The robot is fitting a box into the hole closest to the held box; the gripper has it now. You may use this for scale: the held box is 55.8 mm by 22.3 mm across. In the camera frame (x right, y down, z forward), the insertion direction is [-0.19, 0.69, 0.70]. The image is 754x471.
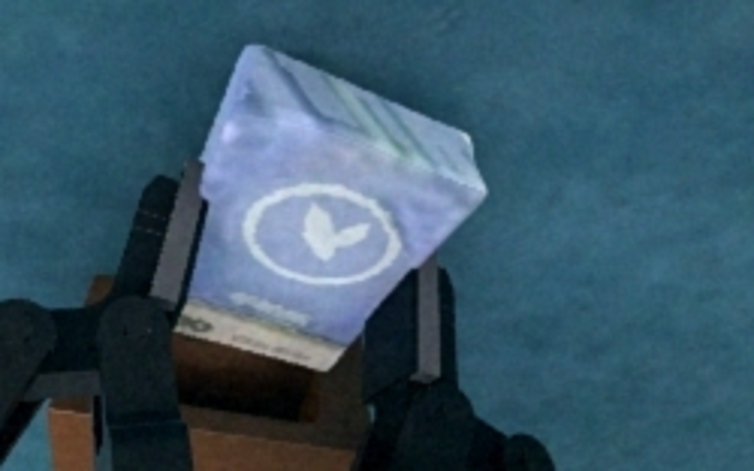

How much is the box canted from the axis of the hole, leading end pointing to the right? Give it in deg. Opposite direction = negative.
-10

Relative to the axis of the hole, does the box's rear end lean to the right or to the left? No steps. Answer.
Right

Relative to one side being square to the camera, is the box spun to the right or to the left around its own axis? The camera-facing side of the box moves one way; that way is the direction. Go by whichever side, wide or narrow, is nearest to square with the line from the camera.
Right

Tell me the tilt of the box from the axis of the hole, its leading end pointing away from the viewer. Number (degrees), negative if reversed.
7

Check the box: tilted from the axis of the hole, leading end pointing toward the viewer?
No

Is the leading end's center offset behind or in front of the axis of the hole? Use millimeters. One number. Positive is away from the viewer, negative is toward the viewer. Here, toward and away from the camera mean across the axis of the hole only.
0

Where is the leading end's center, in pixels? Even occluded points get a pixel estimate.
(243, 322)

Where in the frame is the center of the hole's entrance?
(229, 378)

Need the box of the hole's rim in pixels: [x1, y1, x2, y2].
[137, 336, 319, 423]

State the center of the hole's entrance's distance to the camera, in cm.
19.1 cm

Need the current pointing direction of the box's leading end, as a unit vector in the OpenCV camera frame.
[-0.34, 0.54, 0.77]

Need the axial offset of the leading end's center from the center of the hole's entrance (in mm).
27 mm

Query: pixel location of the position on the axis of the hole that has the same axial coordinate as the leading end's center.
(243, 322)

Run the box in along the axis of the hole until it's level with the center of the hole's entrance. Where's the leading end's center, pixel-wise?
(229, 377)

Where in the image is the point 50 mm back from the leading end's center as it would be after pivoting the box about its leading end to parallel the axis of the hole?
(280, 176)
